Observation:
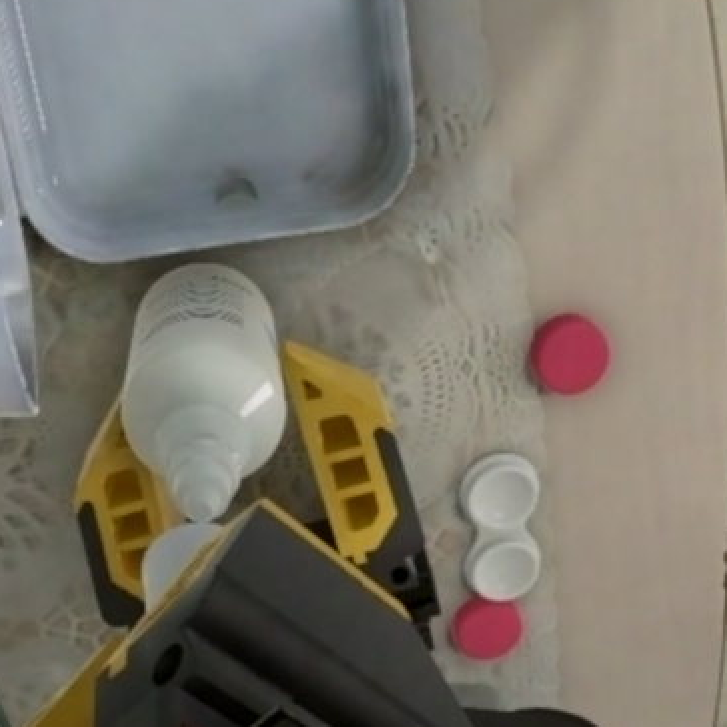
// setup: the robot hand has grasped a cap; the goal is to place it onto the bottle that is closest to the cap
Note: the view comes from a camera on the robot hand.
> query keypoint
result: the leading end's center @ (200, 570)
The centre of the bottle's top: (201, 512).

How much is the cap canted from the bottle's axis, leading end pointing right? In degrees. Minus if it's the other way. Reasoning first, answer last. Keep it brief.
Leading end at (200, 570)
10 mm back along its center line: (200, 598)
If it were straight, that would be at (200, 598)
The difference has a component of 0.6 px right
At about 4.87 px/mm, that's 0.6 / 4.87 = 0.1 mm
Its rear end leans asin(0.1 / 10) = 1° that way, so its leading end points left
So: -1

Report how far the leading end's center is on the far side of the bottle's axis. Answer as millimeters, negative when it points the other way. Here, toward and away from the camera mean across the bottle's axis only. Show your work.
Leading end at (200, 570), bottle at (201, 512)
Gap along the axis ≈ 19.4 mm
Pushed straight on, it lands at (199, 522)
Its miss has a component of 9.5 px to the far side
Scale that way ≈ 3.73 px/mm
Offset = 9.5 / 3.73 = 2.5 mm
So: +2.5

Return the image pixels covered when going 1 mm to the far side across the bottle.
3.8

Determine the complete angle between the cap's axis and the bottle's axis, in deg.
1°
